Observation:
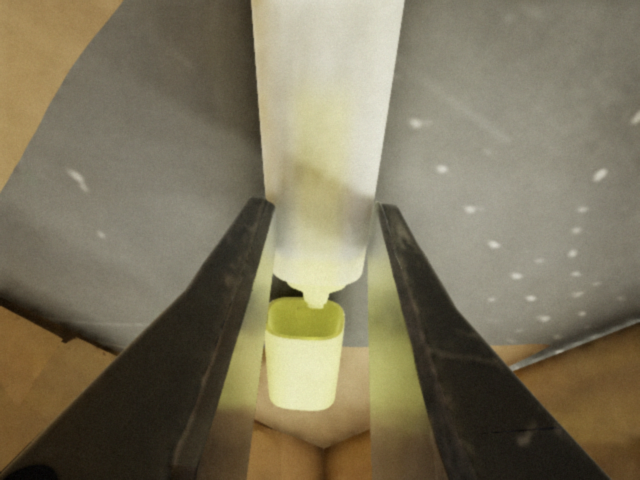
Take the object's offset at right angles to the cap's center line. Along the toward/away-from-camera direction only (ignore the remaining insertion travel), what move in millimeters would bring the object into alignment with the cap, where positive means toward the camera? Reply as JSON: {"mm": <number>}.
{"mm": 2.4}
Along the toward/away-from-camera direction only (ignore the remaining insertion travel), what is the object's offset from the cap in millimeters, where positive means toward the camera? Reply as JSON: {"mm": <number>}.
{"mm": -2.4}
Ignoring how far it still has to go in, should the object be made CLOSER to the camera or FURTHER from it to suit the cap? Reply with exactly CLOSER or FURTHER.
CLOSER
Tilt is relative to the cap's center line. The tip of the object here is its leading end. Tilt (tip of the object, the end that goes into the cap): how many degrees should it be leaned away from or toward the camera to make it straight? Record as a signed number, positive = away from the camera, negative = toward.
-8°
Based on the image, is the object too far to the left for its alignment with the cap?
No
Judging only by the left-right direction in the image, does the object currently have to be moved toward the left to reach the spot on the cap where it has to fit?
Yes
